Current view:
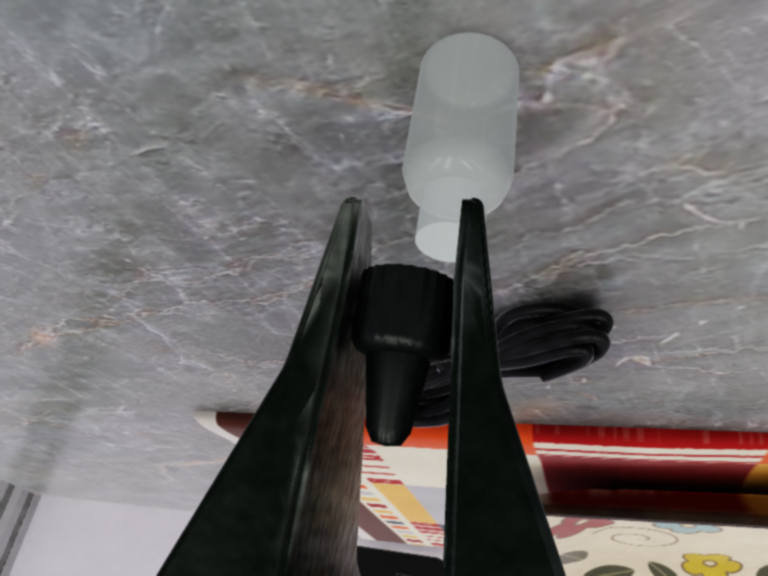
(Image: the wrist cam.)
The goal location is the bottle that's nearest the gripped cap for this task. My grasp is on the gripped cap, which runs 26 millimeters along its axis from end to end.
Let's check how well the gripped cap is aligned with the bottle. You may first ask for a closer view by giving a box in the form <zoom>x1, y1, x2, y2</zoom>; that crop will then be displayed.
<zoom>210, 90, 560, 440</zoom>
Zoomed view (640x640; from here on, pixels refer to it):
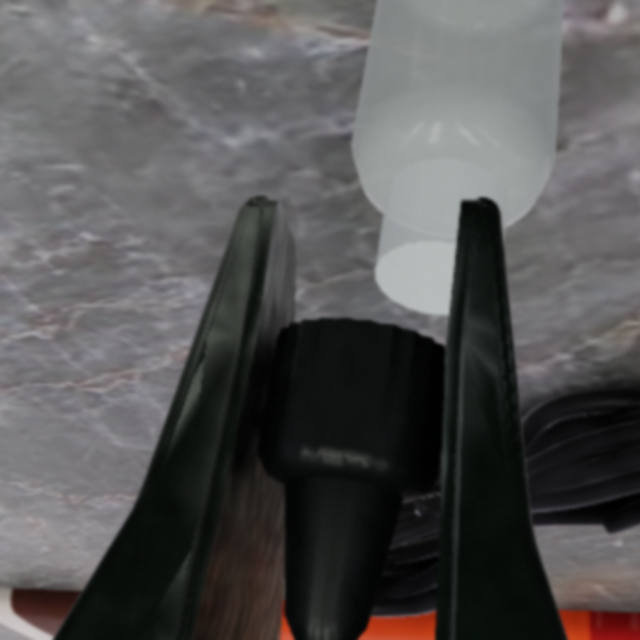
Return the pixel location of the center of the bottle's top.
(437, 279)
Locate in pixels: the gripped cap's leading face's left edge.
(277, 336)
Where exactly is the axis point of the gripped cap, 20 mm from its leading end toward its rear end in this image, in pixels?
(331, 578)
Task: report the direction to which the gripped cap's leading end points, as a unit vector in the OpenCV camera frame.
[0.14, -0.95, 0.29]
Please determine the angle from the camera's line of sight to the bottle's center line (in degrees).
54.5°
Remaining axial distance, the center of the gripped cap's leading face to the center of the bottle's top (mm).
10.3 mm
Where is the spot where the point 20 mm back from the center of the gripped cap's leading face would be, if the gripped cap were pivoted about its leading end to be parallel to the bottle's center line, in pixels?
(332, 563)
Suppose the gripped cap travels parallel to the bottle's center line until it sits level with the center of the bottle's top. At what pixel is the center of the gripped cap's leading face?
(378, 252)
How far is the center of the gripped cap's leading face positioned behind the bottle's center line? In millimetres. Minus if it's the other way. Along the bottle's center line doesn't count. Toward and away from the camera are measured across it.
-3.0
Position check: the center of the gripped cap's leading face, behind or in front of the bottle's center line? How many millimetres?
In front, 3.0 mm
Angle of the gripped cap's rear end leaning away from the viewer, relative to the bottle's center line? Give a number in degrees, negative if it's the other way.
14.2
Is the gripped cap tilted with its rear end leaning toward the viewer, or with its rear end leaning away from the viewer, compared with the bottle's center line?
Away
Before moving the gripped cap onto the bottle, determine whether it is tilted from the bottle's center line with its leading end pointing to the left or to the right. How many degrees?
0.0°
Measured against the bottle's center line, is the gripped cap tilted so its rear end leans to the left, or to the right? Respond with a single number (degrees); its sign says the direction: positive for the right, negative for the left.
0.0
